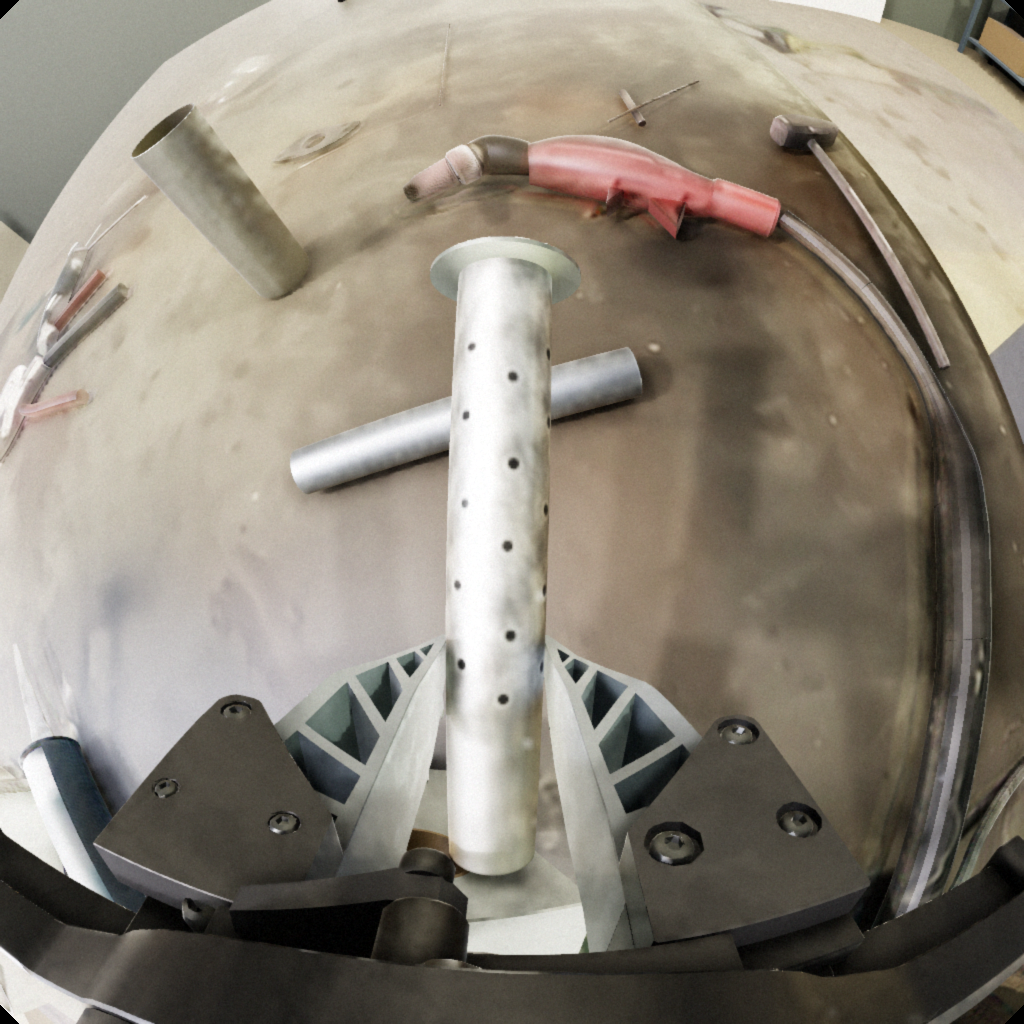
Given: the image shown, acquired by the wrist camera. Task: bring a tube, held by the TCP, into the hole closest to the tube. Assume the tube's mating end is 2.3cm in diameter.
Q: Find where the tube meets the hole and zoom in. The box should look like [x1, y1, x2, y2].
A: [270, 620, 670, 1020]
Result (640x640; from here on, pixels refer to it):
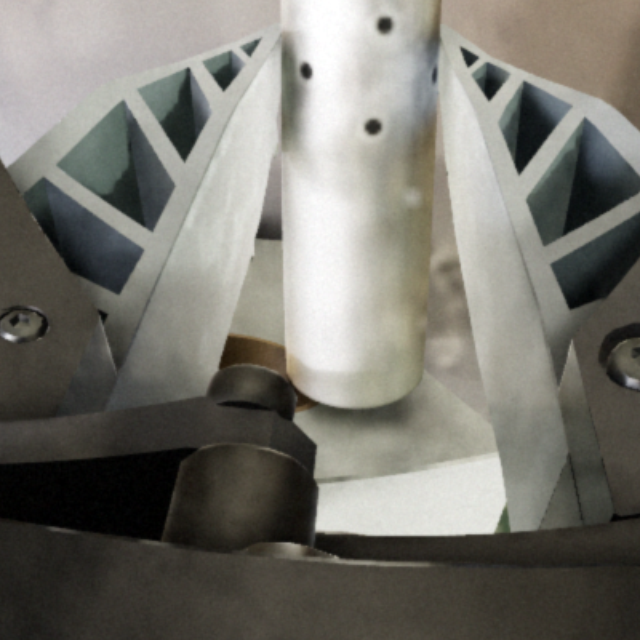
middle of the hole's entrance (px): (249, 370)
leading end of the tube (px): (355, 367)
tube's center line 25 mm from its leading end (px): (356, 248)
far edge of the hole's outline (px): (260, 341)
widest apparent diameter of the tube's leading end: 137 px
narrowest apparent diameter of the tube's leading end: 79 px
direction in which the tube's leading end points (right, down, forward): [-0.03, 1.00, -0.01]
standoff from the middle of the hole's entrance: 5 mm
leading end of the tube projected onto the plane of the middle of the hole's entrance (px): (348, 391)

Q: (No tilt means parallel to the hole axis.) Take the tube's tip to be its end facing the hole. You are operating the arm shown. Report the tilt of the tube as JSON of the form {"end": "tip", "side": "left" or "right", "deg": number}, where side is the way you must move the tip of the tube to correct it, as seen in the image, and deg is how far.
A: {"end": "tip", "side": "left", "deg": 11}

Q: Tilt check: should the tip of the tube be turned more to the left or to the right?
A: left

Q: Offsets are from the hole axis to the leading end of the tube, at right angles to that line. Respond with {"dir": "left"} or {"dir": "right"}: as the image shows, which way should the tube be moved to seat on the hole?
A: {"dir": "left"}

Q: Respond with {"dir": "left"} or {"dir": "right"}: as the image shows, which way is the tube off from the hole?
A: {"dir": "right"}

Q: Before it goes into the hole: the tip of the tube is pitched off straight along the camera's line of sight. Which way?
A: Away from the lens
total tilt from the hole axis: 16°
